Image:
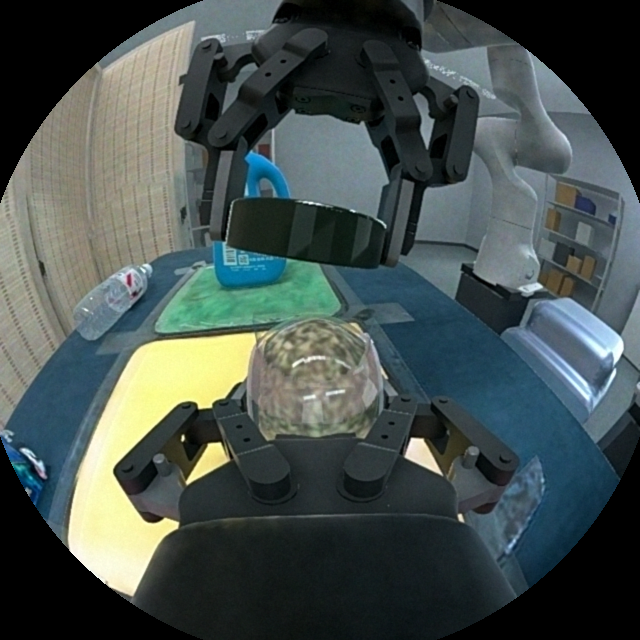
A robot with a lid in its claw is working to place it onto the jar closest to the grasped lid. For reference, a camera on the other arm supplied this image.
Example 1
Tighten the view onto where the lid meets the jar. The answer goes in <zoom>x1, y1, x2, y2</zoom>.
<zoom>170, 140, 440, 410</zoom>
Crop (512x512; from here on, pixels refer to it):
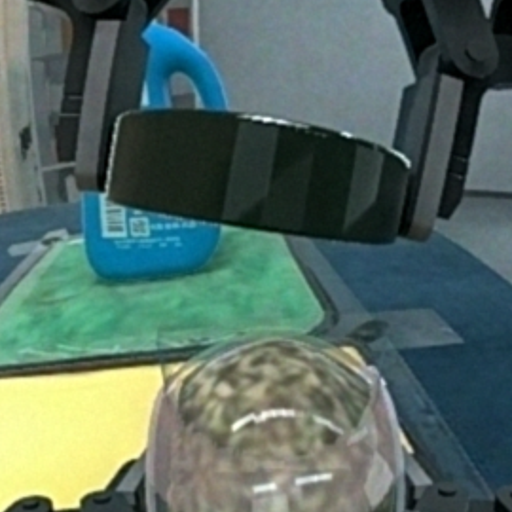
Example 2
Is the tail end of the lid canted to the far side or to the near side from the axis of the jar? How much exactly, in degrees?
Far side, 11°
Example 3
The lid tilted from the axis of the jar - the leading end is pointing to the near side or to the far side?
Near side
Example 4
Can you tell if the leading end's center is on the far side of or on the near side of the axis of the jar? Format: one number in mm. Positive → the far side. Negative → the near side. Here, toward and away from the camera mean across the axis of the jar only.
-2.3
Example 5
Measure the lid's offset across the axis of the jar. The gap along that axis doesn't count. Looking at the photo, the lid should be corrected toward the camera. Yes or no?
No
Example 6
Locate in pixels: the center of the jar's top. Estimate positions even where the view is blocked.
[272, 359]
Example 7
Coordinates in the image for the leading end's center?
[251, 214]
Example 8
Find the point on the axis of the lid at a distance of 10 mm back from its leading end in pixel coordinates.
[258, 171]
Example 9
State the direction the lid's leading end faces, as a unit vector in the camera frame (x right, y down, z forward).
[-0.17, 0.93, 0.34]
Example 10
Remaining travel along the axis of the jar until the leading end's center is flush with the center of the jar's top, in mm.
40.6 mm
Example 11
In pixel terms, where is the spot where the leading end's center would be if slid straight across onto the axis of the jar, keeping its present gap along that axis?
[270, 211]
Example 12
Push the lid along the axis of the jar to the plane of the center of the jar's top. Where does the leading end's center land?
[256, 364]
